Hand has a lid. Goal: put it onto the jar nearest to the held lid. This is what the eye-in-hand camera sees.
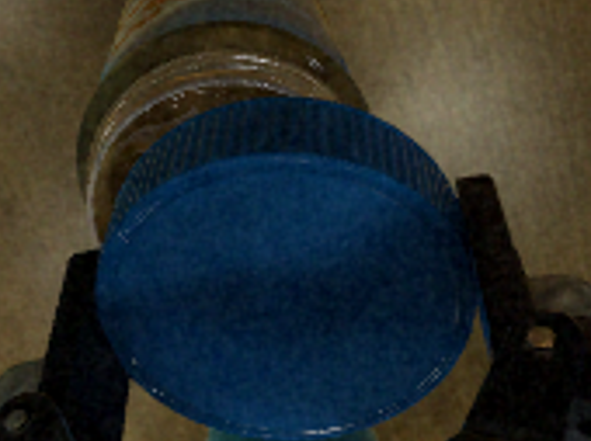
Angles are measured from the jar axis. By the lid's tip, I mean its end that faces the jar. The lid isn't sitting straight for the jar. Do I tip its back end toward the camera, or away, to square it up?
Toward

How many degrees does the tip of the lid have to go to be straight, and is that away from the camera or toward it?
4.7°, away from the camera

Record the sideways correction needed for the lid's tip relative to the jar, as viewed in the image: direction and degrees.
Left, 6.4°

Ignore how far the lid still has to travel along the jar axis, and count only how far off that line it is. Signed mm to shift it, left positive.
11 mm

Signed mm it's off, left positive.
-11 mm

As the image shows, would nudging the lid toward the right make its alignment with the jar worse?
Yes
